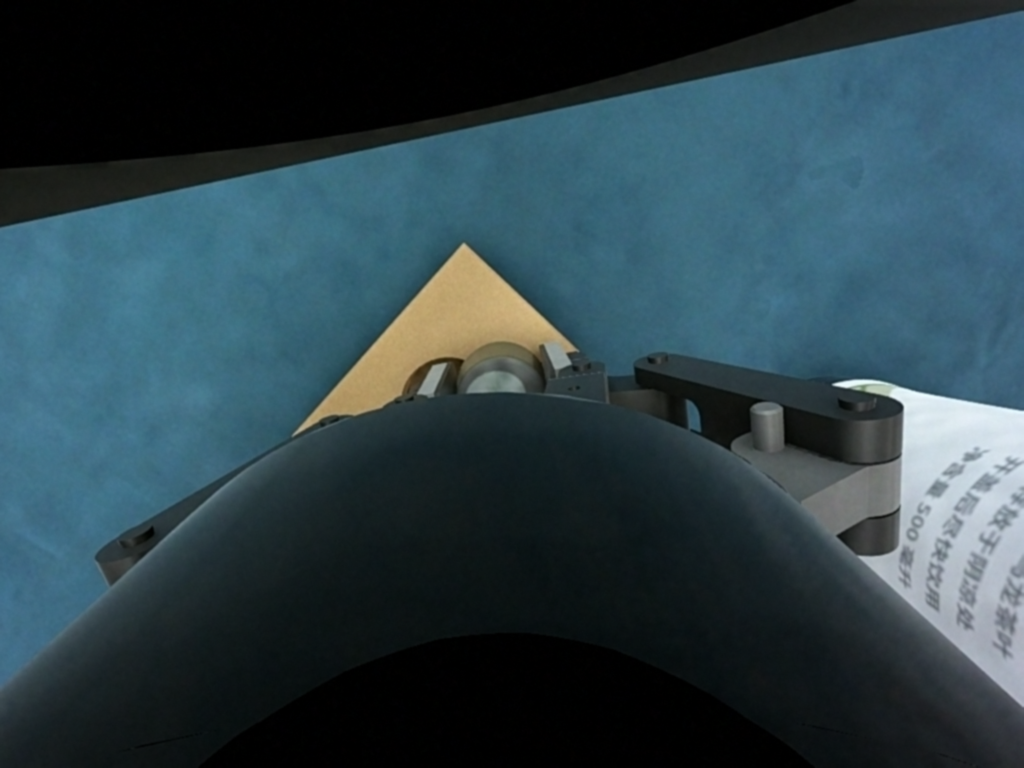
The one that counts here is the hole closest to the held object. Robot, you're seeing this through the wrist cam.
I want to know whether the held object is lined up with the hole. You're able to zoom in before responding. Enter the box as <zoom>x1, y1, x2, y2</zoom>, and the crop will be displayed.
<zoom>320, 190, 620, 490</zoom>
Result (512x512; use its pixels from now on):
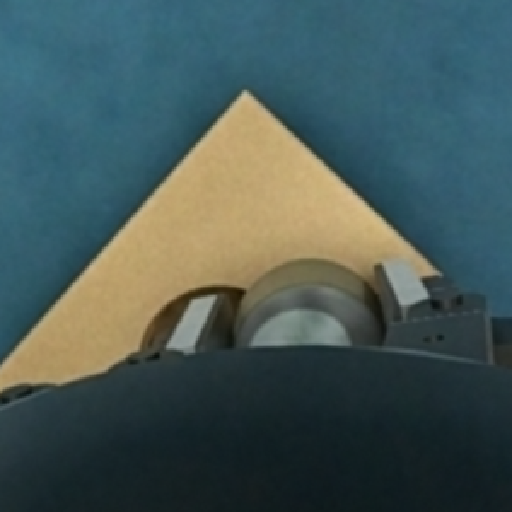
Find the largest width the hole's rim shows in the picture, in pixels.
167 px
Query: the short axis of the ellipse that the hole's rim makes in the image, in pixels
162 px
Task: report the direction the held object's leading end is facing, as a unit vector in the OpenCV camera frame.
[-0.03, -0.30, 0.95]
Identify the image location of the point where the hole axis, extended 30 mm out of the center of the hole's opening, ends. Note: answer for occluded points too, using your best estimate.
(199,399)
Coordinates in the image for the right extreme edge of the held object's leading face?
(386,331)
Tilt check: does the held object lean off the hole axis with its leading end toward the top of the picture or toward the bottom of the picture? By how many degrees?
up, 9°
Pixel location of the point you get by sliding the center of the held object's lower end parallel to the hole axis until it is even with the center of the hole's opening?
(311,328)
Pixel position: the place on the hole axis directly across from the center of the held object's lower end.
(217,372)
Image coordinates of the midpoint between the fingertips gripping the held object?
(310,335)
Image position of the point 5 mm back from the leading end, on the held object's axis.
(311,339)
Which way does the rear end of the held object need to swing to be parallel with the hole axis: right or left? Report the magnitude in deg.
left, 1°
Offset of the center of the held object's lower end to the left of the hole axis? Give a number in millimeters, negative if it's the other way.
-19.1
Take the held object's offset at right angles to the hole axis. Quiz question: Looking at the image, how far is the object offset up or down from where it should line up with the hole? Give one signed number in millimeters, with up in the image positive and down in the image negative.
+8.3 mm
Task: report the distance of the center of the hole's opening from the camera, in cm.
18.2 cm
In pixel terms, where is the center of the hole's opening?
(220,368)
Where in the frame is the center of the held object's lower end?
(311,332)
